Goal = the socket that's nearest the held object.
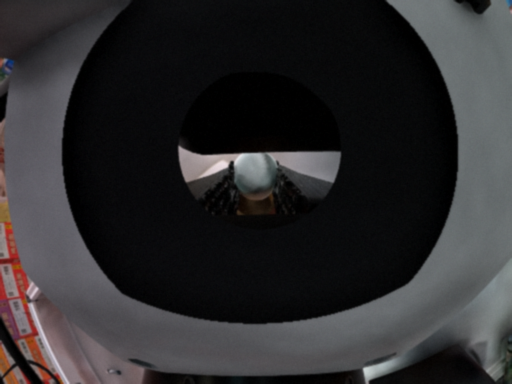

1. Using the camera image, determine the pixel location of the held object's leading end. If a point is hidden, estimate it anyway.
(256, 181)

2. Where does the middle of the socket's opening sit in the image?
(252, 196)

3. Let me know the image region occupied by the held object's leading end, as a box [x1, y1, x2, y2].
[236, 162, 275, 200]

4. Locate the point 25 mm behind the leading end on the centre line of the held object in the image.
(255, 170)

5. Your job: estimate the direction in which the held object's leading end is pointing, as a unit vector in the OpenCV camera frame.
[0.02, 0.17, 0.99]

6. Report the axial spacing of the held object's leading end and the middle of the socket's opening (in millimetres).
9.7 mm

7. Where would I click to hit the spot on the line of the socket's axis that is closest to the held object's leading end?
(252, 190)

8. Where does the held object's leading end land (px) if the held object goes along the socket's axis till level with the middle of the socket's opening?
(256, 187)

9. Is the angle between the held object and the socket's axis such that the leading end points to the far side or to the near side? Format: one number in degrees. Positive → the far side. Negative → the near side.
+14

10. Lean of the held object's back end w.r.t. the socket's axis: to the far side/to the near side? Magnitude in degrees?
near side, 14°

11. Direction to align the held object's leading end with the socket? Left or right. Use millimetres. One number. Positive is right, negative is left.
-2.5

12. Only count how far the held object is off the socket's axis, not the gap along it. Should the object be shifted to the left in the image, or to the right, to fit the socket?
It should be shifted to the left.

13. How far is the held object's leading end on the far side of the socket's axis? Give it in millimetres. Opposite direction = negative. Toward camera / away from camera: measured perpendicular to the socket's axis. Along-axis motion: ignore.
+6.2

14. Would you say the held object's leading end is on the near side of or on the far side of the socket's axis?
far side

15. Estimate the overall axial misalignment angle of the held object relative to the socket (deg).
14°
